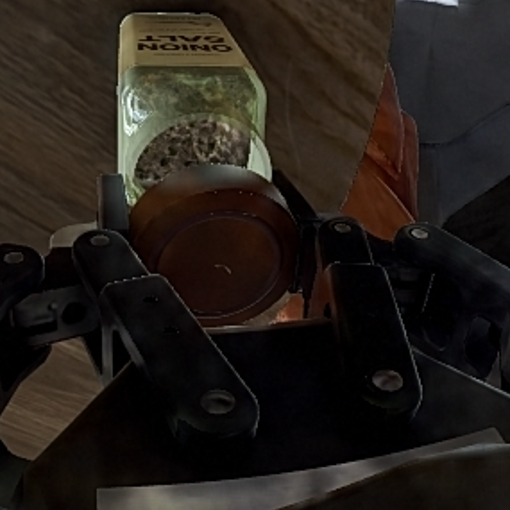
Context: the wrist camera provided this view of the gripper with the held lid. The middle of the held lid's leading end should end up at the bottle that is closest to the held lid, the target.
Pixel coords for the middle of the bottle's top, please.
(199, 181)

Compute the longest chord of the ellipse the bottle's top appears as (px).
147 px

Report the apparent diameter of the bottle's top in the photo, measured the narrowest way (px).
127 px

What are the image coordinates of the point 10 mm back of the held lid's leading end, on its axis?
(215, 262)

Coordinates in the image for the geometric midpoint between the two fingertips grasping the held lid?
(190, 197)

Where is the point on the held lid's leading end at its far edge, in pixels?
(221, 300)

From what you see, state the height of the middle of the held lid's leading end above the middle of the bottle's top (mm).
7 mm

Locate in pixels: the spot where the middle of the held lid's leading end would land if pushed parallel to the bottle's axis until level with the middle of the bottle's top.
(204, 223)

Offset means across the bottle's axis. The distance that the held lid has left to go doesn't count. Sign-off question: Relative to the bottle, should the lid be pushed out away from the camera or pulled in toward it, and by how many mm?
In toward the camera, 13 mm

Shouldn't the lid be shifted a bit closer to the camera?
Yes

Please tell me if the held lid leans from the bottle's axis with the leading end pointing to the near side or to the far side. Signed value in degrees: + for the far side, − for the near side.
-1.4

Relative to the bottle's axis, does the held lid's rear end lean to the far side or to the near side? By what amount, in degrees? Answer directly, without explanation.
Far side, 1.4°

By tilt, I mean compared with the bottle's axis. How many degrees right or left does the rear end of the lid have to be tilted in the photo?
3.1° left.

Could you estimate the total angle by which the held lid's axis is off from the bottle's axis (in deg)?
3.4°
